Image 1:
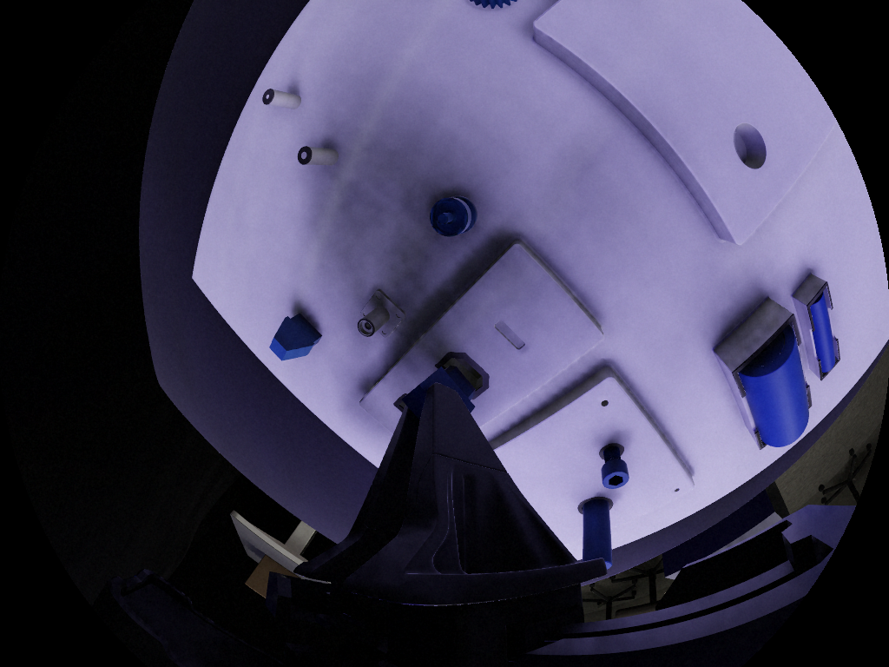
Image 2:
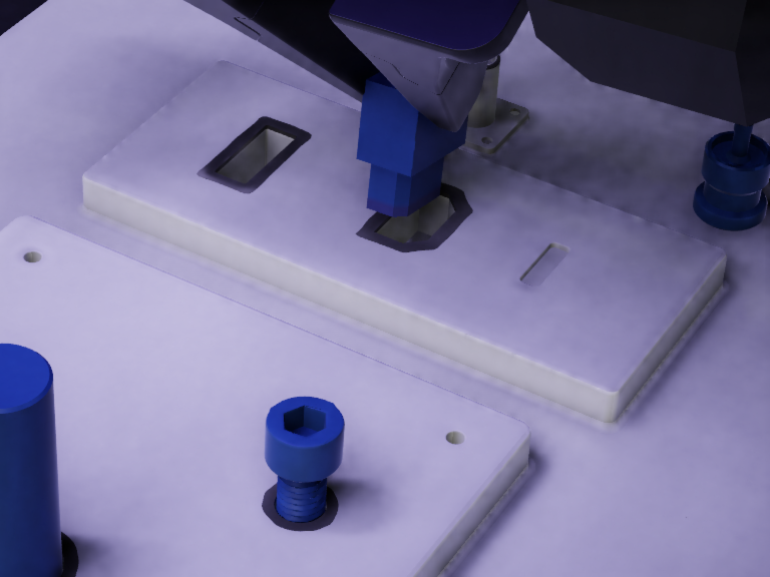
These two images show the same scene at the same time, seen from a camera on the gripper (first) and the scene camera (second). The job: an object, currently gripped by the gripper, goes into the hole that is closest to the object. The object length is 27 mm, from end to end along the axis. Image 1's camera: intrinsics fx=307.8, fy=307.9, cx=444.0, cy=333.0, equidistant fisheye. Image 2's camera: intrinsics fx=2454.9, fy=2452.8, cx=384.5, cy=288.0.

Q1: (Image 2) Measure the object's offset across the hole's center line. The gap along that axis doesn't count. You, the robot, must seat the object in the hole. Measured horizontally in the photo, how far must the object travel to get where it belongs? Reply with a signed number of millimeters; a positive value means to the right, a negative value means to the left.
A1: +2.9 mm
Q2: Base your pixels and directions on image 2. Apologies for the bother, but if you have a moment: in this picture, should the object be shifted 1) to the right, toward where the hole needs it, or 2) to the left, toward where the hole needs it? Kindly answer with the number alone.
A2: 1
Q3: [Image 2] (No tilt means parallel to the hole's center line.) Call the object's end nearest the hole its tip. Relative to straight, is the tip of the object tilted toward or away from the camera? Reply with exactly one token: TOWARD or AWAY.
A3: TOWARD
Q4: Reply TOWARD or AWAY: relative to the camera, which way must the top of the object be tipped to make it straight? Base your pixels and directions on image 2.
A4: TOWARD
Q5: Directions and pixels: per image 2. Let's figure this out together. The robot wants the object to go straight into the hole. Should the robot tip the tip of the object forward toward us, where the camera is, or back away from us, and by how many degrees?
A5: Back away from us, 12 degrees.
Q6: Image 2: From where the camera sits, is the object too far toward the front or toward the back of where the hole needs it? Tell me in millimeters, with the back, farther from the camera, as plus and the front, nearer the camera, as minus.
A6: +0.7 mm
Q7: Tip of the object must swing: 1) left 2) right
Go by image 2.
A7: 2
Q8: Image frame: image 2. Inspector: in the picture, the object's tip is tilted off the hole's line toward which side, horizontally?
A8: Left
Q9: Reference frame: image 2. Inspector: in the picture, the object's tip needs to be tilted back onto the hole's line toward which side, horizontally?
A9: Right
